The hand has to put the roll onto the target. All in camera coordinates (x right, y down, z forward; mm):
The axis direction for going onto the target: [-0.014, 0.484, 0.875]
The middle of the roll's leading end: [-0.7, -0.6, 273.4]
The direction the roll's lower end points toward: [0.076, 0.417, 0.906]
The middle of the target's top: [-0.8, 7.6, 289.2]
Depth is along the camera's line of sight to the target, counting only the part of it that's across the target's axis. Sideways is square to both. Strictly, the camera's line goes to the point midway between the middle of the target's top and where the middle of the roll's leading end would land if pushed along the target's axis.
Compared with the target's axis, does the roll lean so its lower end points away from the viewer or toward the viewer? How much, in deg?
4° away
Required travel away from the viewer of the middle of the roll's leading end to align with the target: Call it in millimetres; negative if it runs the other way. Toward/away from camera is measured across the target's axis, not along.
0
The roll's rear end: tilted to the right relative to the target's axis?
no
